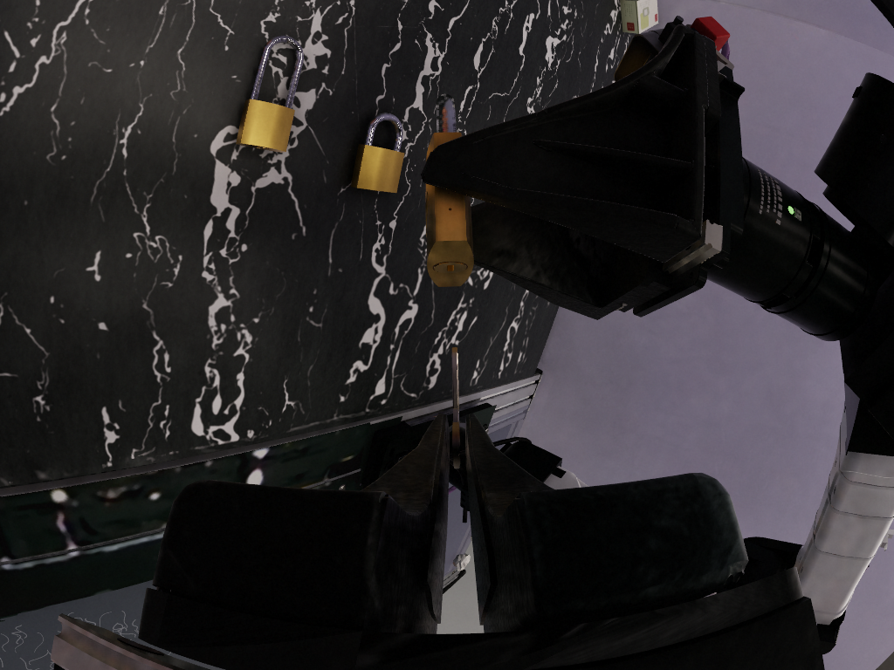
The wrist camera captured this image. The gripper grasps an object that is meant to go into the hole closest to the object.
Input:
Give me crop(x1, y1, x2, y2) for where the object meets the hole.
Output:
crop(300, 220, 520, 440)
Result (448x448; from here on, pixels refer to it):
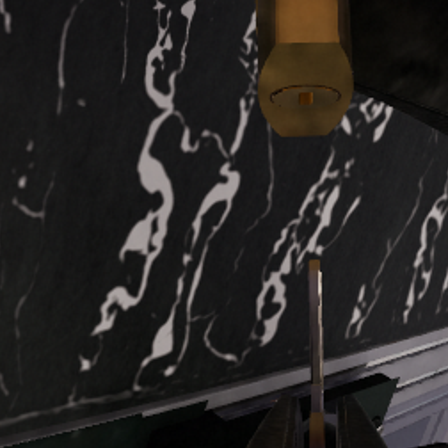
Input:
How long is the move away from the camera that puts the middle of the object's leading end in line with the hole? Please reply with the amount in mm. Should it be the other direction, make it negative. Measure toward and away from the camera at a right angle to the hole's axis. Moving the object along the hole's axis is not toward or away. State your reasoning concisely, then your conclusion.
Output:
Leading end at (314, 259), hole at (305, 98)
Gap along the axis ≈ 26.1 mm
Pushed straight in, it lands at (309, 110)
Its miss has a component of 12.0 px away from the camera
Scale that way ≈ 1.8 px/mm
Offset = 12.0 / 1.8 = 6.7 mm
Final answer: -6.7
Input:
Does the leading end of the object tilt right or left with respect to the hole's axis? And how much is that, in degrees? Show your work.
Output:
Leading end at (314, 259)
30 mm back along its center line: (317, 438)
If it were straight, that would be at (319, 439)
The difference has a component of 2.1 px left
At about 6.01 px/mm, that's 2.1 / 6.01 = 0.3 mm
Its rear end leans asin(0.3 / 30) = 1° that way, so its leading end points right
Final answer: Right, 1°
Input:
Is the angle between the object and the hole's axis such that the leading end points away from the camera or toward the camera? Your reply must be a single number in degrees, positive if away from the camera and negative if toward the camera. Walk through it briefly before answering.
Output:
If it were straight, the object would be seen about 83° from end-on
It's seen about 88° from end-on
Its rear end leans 88 - 83 = 5° away from the camera, so its leading end points toward the camera
Final answer: -5
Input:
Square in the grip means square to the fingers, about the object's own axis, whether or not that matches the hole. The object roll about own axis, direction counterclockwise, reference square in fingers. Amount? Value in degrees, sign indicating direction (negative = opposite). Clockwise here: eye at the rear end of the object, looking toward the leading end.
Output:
3
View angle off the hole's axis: 72°
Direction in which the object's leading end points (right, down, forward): [-0.02, -1.00, 0.07]
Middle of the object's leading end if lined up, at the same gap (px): (310, 254)
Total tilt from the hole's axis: 5°
